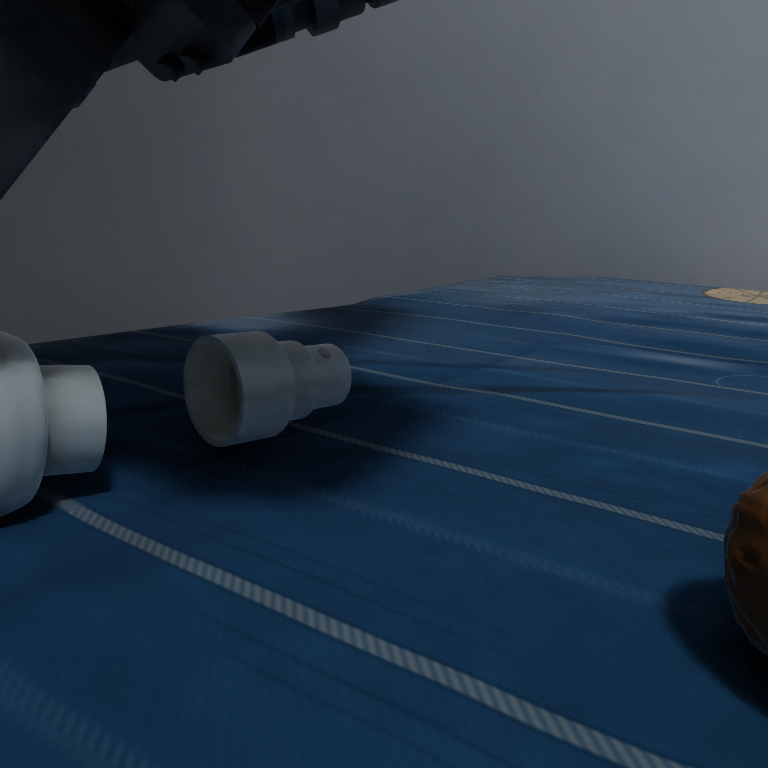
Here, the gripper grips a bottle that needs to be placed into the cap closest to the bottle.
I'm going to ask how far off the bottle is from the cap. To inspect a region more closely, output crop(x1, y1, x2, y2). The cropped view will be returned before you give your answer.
crop(0, 180, 380, 560)
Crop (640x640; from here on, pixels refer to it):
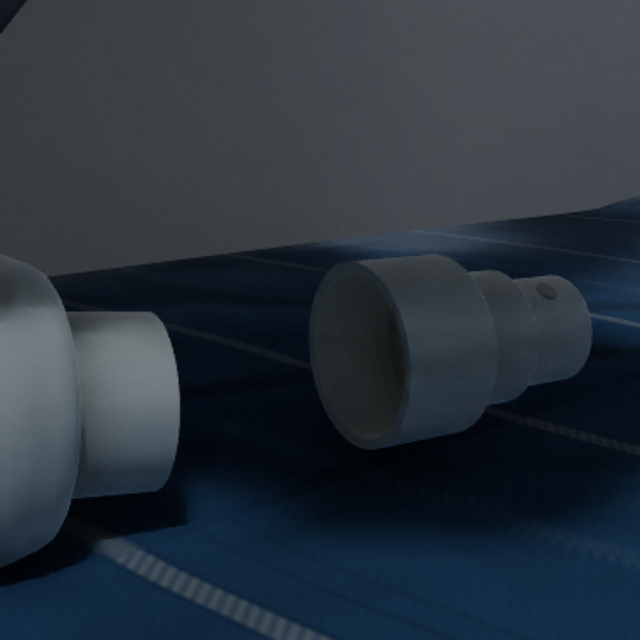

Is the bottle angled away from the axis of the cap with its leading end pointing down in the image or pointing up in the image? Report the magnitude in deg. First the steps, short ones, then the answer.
Leading end at (149, 401)
10 mm back along its center line: (55, 405)
If it were straight, that would be at (58, 415)
The difference has a component of 9.9 px up in the image
At about 9.15 px/mm, that's 9.9 / 9.15 = 1.1 mm
Its tail end leans asin(1.1 / 10) = 6° that way, so its leading end points down in the image
Final answer: 6° down

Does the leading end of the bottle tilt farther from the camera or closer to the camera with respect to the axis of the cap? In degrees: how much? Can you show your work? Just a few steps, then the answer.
If it were straight, the bottle would be seen about 68° from end-on
It's seen about 73° from end-on
Its tail end leans 73 - 68 = 5° farther from the camera, so its leading end points closer to the camera
Final answer: 5° closer

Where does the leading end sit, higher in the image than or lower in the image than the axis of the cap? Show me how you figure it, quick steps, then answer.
Leading end at (149, 401), cap at (357, 356)
Gap along the axis ≈ 27.5 mm
Pushed straight in, it lands at (358, 369)
Its miss has a component of 13.5 px down in the image
Scale that way ≈ 7.72 px/mm
Offset = 13.5 / 7.72 = 1.7 mm
Final answer: lower

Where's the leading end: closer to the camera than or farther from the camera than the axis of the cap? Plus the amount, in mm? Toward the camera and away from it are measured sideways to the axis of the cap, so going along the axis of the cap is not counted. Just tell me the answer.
0.2 mm farther
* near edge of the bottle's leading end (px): (179, 396)
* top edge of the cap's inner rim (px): (344, 272)
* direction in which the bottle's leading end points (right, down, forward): [0.78, -0.02, 0.63]
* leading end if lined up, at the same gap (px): (147, 386)
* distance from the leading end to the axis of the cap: 1.8 mm
